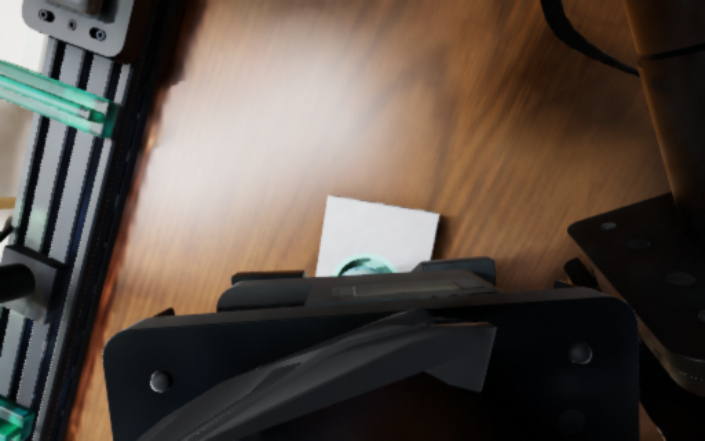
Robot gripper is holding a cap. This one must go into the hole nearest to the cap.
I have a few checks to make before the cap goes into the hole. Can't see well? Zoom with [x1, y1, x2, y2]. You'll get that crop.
[300, 230, 440, 370]
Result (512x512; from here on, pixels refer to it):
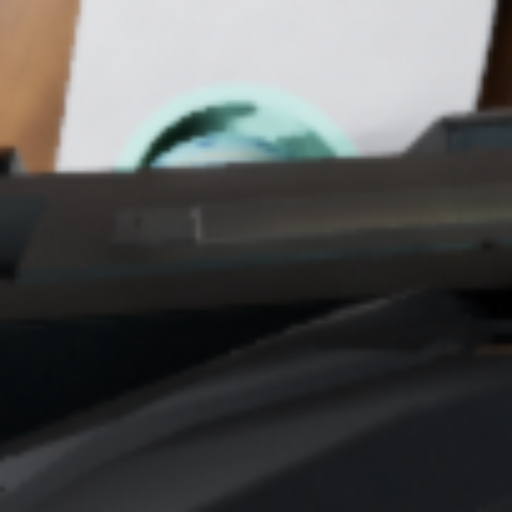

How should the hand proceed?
Swing the cap's tail end 6° left, pivoting on its leading end. Move the cap 2.2 mm to the near side. Then slide it straight in.

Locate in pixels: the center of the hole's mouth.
(240, 216)

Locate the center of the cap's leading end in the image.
(229, 237)

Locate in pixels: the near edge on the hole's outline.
(264, 105)

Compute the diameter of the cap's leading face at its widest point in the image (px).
217 px

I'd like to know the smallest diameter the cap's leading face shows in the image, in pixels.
210 px

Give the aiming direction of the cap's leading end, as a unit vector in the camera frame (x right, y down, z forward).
[0.01, -0.10, 1.00]

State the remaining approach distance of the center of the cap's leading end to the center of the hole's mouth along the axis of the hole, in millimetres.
4.1 mm

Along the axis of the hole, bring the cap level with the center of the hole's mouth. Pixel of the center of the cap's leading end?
(231, 228)

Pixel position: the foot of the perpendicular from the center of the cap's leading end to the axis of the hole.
(238, 225)
